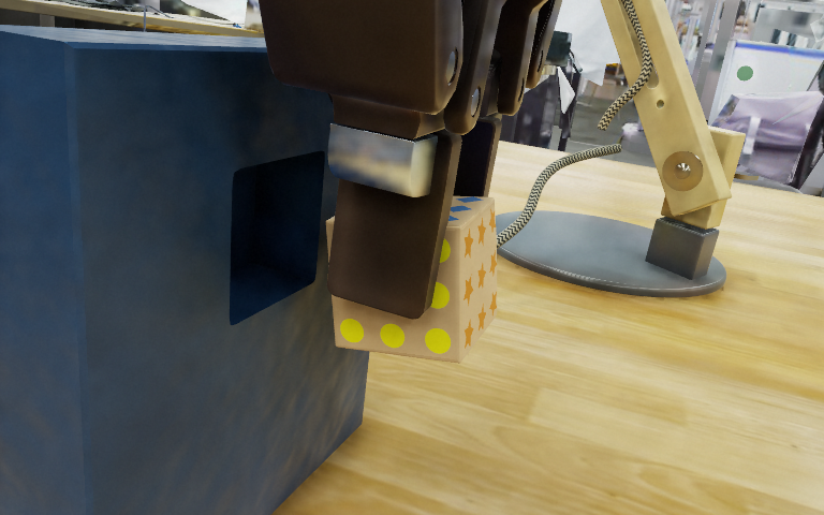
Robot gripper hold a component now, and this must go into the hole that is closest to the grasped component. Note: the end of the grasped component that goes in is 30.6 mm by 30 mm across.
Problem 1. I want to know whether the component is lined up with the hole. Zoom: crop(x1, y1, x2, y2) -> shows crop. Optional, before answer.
crop(130, 0, 590, 460)
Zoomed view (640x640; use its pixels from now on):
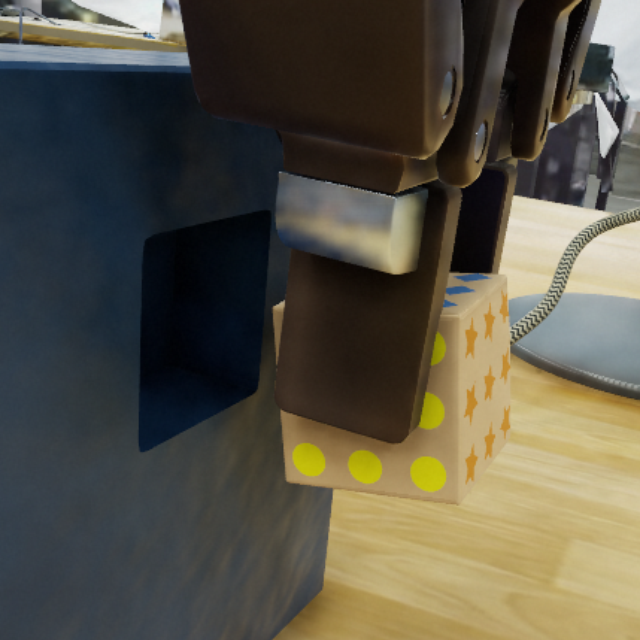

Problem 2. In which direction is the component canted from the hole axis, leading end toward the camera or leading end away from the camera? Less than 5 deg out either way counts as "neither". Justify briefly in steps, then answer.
If it were straight, the component would be seen about 65° from end-on
It's seen about 64° from end-on
Its tail end leans 65 - 64 = 1° toward the camera, so its leading end points away from the camera
So: neither

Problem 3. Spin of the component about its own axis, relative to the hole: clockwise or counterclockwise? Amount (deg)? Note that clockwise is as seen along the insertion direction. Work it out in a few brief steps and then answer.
Across its leading end, its midline runs from (309, 284) to (319, 450)
Matched to the hole, that would run from (310, 283) to (319, 450)
So it's rolled about 1° counterclockwise
So: Counterclockwise, 1 deg

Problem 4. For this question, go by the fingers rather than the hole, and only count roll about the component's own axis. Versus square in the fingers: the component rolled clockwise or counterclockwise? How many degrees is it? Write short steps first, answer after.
Across its leading end, its midline runs from (309, 284) to (319, 450)
Square in the fingers, that would run from (309, 283) to (319, 450)
So it's rolled about 0°
So: 0 deg

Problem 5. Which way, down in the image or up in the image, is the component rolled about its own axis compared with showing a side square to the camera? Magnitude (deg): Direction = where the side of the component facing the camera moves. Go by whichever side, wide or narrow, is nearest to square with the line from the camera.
Down, 19 deg

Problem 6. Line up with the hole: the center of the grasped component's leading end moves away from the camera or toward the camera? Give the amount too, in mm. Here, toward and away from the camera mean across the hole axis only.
Toward, 21.9 mm

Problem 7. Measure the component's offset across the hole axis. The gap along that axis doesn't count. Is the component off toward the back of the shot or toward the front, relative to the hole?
Toward the back

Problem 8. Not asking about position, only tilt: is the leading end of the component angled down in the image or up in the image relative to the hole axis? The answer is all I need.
Down

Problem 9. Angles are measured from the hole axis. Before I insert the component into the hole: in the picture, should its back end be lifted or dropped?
Dropped
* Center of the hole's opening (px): (208, 324)
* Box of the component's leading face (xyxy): [265, 267, 354, 483]
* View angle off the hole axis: 58 deg
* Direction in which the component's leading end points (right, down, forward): [-0.93, -0.07, 0.37]
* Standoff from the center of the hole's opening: 8.9 mm
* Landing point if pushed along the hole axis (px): (269, 356)
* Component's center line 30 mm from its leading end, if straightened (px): (480, 414)
